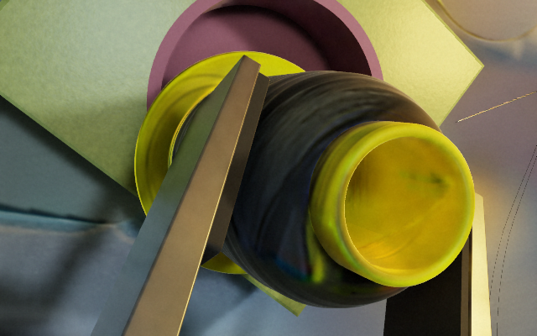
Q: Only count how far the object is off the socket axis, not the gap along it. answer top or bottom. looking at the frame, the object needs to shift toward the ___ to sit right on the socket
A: top

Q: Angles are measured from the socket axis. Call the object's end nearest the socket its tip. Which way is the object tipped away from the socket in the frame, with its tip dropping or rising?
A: dropping

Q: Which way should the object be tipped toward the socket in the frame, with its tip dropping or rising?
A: rising

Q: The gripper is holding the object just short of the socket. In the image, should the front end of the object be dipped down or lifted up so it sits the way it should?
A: up

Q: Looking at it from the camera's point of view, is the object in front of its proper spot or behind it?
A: front
